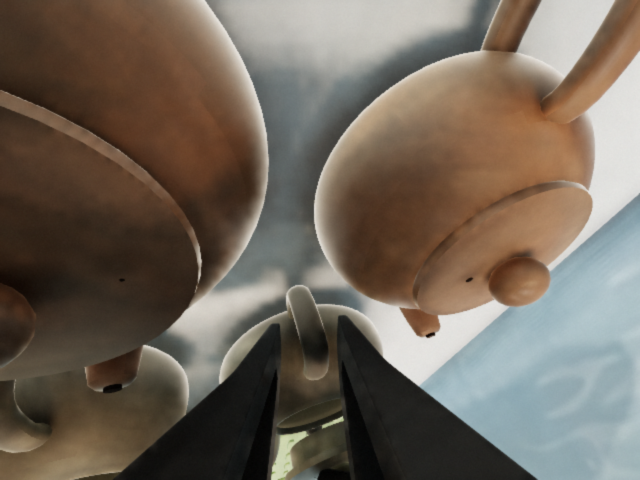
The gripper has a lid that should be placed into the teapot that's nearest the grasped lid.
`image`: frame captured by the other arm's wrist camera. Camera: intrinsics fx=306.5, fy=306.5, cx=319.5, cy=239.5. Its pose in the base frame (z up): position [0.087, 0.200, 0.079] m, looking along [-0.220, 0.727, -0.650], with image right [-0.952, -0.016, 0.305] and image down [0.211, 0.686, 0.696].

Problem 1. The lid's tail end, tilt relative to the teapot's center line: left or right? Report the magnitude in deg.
1° right

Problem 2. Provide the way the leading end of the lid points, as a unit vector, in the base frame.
[0.01, 0.02, -1.00]

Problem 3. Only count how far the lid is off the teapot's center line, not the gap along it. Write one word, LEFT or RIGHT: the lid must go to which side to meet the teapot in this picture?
LEFT

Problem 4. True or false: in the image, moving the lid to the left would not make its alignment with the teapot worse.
True

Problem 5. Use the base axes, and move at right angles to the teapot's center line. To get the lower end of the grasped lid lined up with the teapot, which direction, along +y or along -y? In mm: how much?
1.6 mm +y

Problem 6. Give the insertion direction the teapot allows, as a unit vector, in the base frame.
[0.00, 0.00, -1.00]

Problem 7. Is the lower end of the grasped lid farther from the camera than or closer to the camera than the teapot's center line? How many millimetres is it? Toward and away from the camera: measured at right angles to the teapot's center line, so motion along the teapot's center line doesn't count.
1.4 mm closer

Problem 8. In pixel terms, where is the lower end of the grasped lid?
[329, 435]

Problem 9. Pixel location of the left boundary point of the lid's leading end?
[289, 452]

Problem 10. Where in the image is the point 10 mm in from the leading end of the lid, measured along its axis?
[337, 462]

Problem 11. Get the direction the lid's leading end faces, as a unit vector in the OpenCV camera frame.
[-0.32, -0.68, 0.66]

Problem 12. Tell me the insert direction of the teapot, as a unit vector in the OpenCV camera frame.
[-0.30, -0.70, 0.65]

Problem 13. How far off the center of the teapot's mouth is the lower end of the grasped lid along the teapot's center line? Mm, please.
9.3 mm

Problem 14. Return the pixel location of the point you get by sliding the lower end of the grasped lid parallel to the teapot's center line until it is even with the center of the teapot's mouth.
[322, 413]
